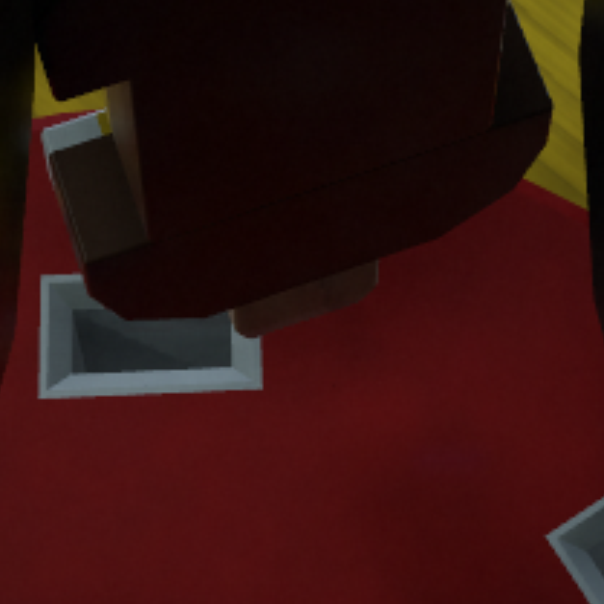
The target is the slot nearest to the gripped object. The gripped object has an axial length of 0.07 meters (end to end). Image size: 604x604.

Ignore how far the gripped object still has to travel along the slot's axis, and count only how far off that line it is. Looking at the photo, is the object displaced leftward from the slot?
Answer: No

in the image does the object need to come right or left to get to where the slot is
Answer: left

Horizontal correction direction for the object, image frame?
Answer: left

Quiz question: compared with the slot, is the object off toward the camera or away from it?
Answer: Toward it

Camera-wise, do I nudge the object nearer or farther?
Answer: farther

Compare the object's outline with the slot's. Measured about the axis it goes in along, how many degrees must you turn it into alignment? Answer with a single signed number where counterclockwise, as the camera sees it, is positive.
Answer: -17 degrees

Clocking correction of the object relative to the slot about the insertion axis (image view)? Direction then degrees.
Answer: CW 17 deg
